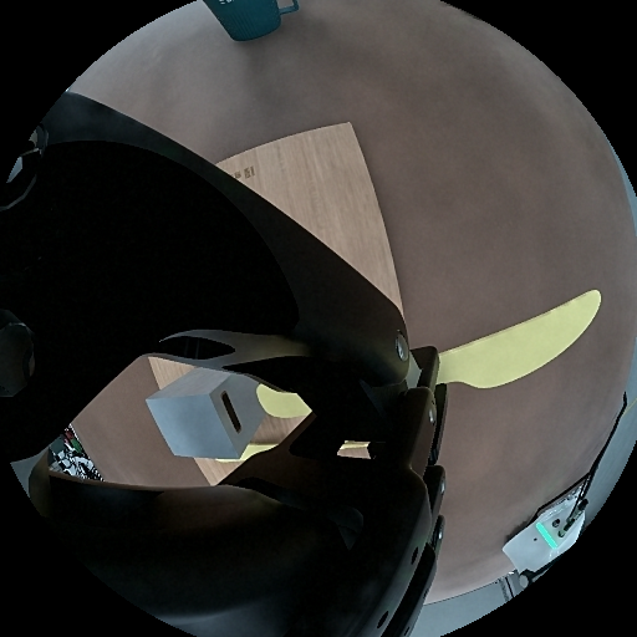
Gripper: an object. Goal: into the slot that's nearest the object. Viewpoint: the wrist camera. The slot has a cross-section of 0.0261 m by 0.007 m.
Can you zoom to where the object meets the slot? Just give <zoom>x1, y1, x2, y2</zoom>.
<zoom>180, 330, 350, 500</zoom>
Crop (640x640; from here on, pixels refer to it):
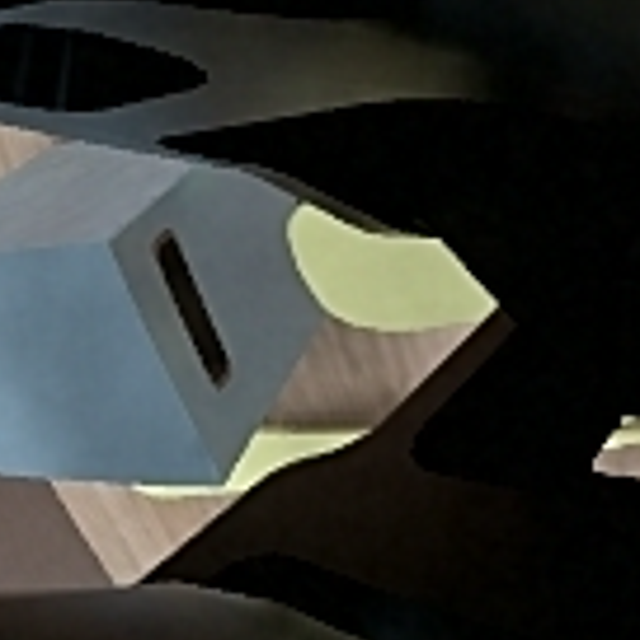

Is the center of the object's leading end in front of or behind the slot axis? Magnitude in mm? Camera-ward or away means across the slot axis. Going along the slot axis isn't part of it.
in front, 8 mm

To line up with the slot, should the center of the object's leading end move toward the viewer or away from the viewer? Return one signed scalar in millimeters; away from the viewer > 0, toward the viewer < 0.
+8

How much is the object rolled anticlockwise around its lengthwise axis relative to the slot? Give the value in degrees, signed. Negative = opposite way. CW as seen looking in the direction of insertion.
+1

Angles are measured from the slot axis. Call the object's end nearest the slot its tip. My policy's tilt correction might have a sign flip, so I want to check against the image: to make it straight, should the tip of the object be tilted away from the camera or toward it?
The tip should be tilted toward the camera.

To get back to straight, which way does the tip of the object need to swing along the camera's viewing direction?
Toward the camera

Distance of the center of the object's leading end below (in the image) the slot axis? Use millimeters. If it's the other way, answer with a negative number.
-5

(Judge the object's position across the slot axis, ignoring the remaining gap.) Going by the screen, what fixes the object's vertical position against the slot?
Bring it lower
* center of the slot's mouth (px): (193, 312)
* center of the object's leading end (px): (303, 269)
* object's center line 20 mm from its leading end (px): (416, 254)
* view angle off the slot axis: 56 deg
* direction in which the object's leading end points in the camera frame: [-0.87, 0.29, 0.40]
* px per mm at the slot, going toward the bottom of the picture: 6.0
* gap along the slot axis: 26 mm
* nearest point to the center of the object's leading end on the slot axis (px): (332, 298)
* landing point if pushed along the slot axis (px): (160, 285)
